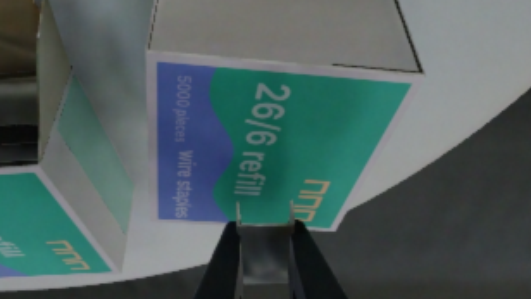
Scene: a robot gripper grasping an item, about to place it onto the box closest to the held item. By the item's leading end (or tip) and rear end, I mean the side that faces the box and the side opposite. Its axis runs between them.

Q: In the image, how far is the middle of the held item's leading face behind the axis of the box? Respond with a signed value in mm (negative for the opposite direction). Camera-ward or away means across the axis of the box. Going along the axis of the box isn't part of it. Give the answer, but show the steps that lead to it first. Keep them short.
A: Leading end at [264, 233], box at [262, 163]
Gap along the axis ≈ 10.6 mm
Pushed straight on, it lands at [263, 194]
Its miss has a component of 31.4 px away from the viewer
Scale that way ≈ 2.18 px/mm
Offset = 31.4 / 2.18 = 14.4 mm
Answer: 14.4

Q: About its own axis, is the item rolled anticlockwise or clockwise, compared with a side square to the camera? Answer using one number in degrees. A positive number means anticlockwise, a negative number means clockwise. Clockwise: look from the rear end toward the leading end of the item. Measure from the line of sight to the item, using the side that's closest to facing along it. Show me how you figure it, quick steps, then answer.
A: Across its leading end, its midline runs from [239, 234] to [290, 233]
Square to the camera, that would run from [239, 234] to [290, 232]
So it's rolled about 1° clockwise
Answer: -1

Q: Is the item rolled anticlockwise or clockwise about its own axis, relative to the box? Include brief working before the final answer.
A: Across its leading end, its midline runs from [239, 234] to [290, 233]
Matched to the box, that would run from [239, 232] to [289, 235]
So it's rolled about 9° anticlockwise
Answer: Anticlockwise

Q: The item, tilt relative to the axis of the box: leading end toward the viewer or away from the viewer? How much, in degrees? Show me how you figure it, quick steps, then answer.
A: If it were straight, the item would be seen about 65° from end-on
It's seen about 63° from end-on
Its rear end leans 65 - 63 = 2° toward the viewer, so its leading end points away from the viewer
Answer: 2° away

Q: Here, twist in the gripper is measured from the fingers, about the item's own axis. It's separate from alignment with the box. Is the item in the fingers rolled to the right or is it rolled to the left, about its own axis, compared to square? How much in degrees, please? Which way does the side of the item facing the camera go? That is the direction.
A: 0°
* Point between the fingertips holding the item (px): [264, 239]
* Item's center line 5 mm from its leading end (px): [265, 253]
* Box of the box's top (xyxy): [143, 50, 429, 232]
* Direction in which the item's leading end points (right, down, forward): [-0.01, -0.72, 0.70]
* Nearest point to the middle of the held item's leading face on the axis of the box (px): [264, 204]
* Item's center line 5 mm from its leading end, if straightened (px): [265, 253]
